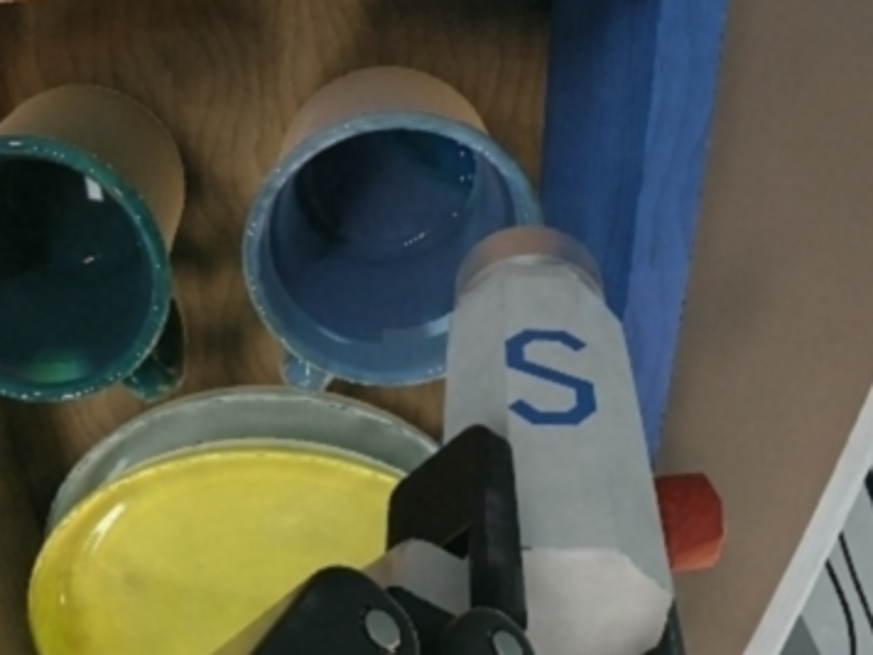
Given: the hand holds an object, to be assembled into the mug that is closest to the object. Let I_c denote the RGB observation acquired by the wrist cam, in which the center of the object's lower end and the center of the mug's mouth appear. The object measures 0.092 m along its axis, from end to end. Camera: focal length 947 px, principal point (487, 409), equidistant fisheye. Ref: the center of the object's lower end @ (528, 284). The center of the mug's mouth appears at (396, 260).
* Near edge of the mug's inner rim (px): (360, 132)
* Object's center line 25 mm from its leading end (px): (533, 352)
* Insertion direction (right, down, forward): [-0.14, -0.58, 0.81]
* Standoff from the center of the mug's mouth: 31 mm
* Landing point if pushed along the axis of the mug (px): (506, 225)
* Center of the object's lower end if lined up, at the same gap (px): (403, 323)
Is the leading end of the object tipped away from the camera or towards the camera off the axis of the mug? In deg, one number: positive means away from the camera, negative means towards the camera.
-3
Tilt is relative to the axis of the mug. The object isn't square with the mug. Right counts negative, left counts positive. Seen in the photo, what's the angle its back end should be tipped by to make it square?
-8°
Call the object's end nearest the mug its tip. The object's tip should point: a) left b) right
a
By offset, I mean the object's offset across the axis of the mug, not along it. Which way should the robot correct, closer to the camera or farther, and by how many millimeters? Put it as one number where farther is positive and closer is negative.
+2 mm
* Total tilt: 9°
